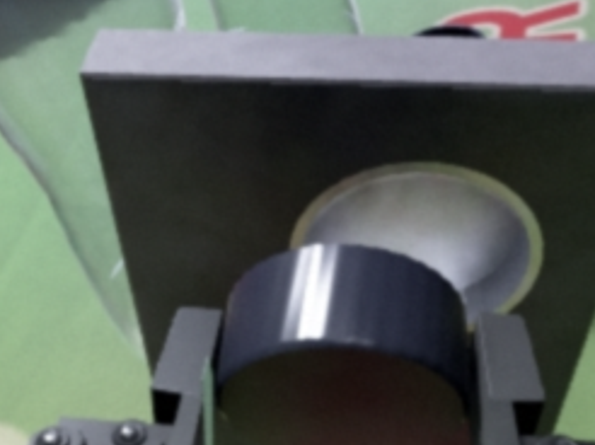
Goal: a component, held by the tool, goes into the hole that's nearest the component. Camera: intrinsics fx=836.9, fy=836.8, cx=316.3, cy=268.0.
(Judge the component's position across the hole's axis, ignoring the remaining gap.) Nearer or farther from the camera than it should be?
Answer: nearer
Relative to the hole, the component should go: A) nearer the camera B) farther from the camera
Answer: B
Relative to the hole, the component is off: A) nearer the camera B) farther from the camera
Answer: A
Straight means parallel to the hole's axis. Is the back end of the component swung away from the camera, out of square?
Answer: Yes
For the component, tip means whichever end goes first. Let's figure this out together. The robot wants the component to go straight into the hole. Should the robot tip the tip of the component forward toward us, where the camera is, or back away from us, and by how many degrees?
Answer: Back away from us, 7 degrees.
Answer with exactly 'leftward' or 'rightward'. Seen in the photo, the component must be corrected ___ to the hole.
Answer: rightward
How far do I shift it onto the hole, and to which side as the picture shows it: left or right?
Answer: 12.5 mm to the right
